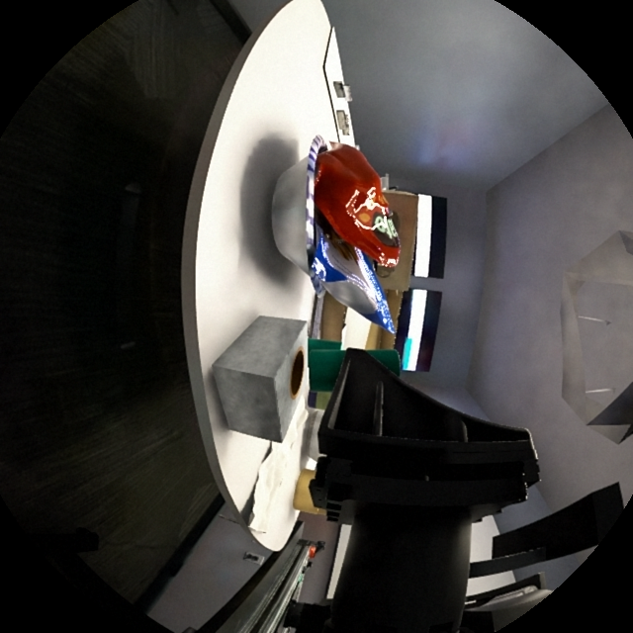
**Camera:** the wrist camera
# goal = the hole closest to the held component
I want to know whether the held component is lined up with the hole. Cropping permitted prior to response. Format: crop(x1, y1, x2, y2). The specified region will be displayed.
crop(280, 310, 430, 460)
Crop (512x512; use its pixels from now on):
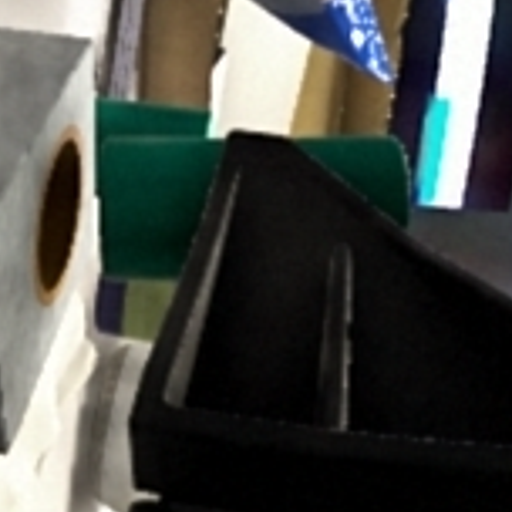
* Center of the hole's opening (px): (61, 215)
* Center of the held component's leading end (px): (104, 209)
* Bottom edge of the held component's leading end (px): (103, 281)
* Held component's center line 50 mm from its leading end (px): (348, 206)
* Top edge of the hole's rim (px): (73, 138)
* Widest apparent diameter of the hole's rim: 155 px
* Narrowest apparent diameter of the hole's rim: 37 px
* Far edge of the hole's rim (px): (78, 217)
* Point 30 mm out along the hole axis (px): (203, 236)
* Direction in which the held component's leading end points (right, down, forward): [-1.00, 0.01, 0.07]
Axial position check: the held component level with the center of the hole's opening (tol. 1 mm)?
No
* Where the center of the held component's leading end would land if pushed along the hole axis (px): (60, 202)
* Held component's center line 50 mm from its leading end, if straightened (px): (349, 239)
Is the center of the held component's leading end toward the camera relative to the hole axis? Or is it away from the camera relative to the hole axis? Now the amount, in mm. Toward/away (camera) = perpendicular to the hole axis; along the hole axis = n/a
Hard to tell from this view: probably between 4.0 mm toward and 9.0 mm away. I'd look again from closer, or from another side.
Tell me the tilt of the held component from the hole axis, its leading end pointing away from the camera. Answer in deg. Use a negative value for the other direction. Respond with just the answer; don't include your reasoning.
-5
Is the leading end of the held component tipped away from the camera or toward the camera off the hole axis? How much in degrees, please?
Toward, 5°
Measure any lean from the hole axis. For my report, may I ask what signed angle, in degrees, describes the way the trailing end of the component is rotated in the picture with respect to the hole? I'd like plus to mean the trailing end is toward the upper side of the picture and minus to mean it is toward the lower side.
+8°
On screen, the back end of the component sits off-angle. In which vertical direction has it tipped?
Up
